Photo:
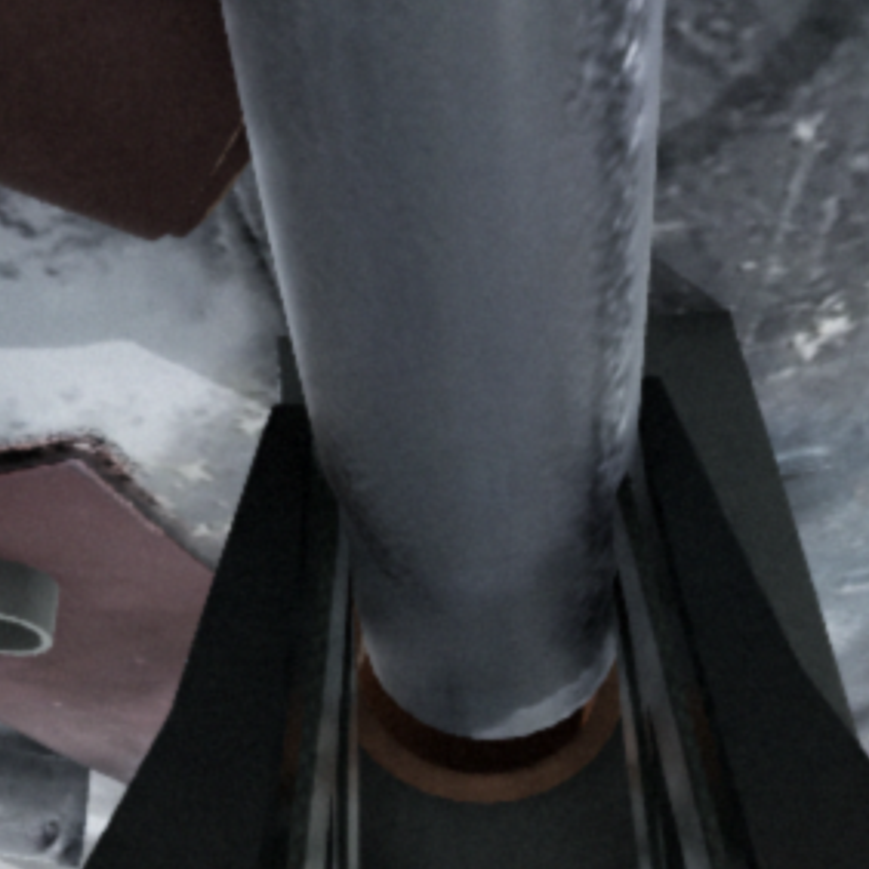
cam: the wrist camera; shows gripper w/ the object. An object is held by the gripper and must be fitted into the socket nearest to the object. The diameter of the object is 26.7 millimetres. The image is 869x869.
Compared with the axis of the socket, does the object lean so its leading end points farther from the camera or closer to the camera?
closer
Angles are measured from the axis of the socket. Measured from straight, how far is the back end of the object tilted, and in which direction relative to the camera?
3°, away from the camera
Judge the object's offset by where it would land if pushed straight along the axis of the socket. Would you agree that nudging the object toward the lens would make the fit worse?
Yes
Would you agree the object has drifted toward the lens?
Yes
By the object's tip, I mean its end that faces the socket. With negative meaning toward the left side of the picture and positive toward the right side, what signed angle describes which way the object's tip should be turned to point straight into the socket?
-9°
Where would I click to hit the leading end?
[492, 626]
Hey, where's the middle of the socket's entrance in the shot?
[480, 661]
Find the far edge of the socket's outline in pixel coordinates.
[509, 559]
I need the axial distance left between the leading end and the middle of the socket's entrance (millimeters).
15.4 mm
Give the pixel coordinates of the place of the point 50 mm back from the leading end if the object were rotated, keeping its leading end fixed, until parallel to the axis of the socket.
[562, 365]
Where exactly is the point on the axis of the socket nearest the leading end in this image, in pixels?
[494, 610]
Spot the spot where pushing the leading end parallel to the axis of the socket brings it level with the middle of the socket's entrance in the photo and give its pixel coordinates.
[478, 676]
